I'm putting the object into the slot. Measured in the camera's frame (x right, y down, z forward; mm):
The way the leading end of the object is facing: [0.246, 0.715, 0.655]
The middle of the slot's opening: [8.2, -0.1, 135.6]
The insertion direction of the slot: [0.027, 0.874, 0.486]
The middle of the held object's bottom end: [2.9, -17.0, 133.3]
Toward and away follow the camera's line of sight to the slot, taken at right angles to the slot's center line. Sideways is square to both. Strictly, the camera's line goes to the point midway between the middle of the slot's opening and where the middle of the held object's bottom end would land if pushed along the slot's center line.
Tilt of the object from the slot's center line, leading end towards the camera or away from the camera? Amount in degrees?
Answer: away, 14 degrees
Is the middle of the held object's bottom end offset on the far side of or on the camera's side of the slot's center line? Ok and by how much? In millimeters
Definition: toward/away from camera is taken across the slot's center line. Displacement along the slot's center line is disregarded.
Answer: far side, 6 mm
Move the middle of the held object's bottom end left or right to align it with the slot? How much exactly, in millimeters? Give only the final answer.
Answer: right, 5 mm
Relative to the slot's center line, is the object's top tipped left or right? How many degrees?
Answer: left, 12 degrees
